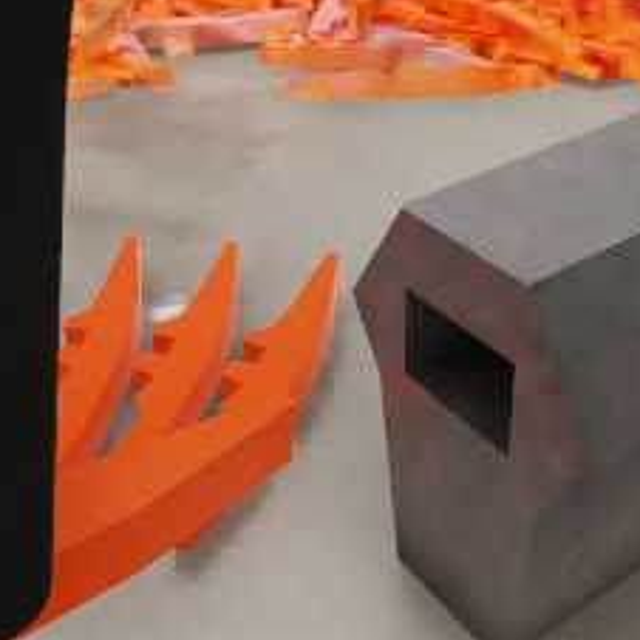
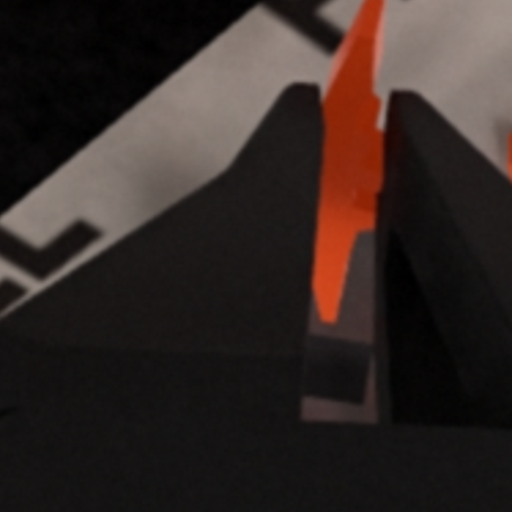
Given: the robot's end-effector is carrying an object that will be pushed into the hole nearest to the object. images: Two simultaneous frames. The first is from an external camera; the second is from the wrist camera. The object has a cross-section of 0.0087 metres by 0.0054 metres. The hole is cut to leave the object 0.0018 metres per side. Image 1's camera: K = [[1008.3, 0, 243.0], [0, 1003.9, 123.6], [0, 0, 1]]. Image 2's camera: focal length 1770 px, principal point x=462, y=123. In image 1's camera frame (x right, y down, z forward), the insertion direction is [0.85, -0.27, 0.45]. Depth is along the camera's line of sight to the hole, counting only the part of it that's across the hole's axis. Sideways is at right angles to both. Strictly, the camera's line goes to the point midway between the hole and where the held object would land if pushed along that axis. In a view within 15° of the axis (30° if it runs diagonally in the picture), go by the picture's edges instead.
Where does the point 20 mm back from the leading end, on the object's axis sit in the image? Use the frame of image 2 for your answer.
x=348, y=196
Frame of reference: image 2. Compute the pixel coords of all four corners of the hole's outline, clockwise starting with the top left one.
x=272, y=327, x=373, y=343, x=364, y=405, x=260, y=389
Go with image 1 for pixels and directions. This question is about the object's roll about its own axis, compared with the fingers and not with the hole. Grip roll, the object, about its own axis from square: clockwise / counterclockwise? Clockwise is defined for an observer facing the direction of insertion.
clockwise
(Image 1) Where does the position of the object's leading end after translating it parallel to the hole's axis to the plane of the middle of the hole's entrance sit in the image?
x=453, y=346
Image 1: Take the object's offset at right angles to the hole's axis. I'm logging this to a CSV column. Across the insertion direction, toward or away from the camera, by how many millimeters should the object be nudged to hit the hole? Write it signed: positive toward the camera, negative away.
-1
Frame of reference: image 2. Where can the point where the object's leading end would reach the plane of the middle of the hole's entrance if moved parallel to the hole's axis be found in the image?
x=318, y=380
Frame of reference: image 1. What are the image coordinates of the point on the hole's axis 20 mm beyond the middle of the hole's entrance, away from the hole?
x=242, y=475
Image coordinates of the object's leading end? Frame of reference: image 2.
x=331, y=301
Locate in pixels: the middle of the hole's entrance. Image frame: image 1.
x=455, y=369
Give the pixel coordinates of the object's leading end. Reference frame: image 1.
x=288, y=426
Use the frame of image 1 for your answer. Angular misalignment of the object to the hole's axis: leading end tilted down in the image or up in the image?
down
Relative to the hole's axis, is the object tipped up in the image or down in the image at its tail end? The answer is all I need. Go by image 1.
up
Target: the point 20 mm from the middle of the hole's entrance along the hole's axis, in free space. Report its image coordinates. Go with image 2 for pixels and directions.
x=334, y=263
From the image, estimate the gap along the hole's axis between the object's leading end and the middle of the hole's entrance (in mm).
16
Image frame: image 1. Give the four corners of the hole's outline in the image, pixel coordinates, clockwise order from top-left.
x=405, y=287, x=515, y=364, x=508, y=457, x=404, y=373
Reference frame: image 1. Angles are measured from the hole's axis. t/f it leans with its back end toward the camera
true
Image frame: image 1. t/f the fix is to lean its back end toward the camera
false
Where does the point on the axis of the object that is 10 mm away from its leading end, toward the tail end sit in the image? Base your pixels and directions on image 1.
x=166, y=478
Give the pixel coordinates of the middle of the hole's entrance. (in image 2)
x=317, y=366
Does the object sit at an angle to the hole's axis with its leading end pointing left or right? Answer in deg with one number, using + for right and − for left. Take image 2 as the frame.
+0.1
